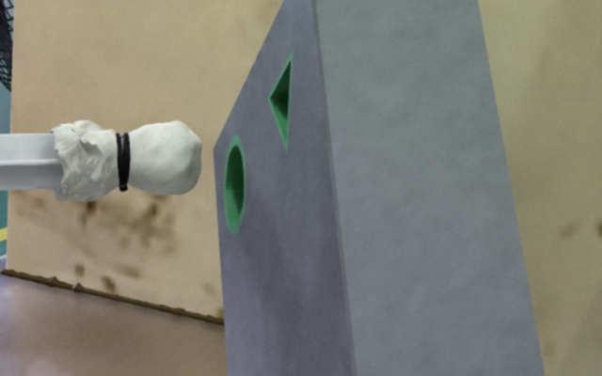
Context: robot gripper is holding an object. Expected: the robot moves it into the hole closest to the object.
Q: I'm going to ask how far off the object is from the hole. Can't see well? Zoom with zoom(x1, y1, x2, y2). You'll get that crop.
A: zoom(0, 0, 330, 330)
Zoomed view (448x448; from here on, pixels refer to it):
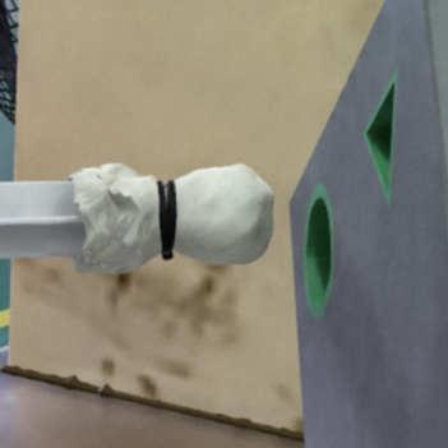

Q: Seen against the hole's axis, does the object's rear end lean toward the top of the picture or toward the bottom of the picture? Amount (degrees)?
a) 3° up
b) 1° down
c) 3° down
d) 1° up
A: c

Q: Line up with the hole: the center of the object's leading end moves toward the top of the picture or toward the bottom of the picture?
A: Down

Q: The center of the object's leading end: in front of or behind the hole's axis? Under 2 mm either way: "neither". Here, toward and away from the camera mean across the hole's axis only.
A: Behind
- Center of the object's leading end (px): [272, 216]
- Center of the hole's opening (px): [318, 252]
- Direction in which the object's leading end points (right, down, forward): [0.96, -0.03, 0.28]
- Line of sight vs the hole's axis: 77°
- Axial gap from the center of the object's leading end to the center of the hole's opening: 7 mm
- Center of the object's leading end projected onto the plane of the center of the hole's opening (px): [307, 217]
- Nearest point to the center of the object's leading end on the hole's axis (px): [281, 251]
